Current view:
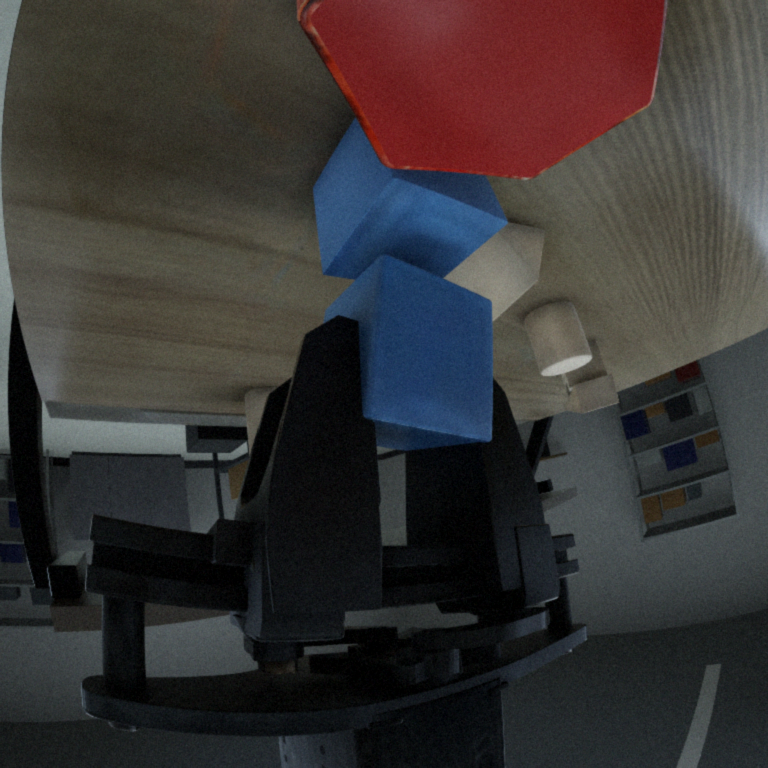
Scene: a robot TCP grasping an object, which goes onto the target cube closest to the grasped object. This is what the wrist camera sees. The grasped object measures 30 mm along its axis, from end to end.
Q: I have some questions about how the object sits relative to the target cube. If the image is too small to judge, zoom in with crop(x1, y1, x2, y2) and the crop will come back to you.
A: crop(210, 80, 590, 460)
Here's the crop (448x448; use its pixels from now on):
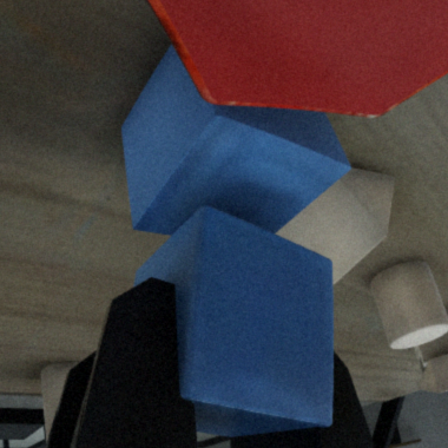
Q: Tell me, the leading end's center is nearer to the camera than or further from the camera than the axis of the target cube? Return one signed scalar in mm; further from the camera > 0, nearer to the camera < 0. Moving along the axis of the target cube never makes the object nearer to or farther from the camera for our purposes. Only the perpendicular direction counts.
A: 9
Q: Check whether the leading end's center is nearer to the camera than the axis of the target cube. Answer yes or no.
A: No
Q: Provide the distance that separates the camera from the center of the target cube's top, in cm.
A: 8.2 cm
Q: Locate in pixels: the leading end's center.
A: (229, 263)
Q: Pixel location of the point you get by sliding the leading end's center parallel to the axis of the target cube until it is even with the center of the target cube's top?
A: (221, 230)
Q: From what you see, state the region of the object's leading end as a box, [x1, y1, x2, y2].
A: [134, 201, 335, 305]
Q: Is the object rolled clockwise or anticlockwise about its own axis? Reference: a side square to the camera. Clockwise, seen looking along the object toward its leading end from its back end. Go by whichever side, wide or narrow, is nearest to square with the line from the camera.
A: Clockwise
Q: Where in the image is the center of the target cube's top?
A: (240, 196)
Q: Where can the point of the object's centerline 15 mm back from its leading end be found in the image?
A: (223, 339)
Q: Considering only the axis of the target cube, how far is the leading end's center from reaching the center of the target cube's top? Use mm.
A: 8 mm
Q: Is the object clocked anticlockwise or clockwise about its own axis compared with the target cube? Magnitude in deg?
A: 1° anticlockwise
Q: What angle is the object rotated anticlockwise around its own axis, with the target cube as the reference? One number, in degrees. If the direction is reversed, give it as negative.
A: 1
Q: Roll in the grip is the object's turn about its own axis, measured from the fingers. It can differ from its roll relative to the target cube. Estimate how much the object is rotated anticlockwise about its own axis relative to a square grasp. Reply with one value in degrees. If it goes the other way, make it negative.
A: 1
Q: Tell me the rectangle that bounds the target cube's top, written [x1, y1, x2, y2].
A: [131, 114, 353, 251]
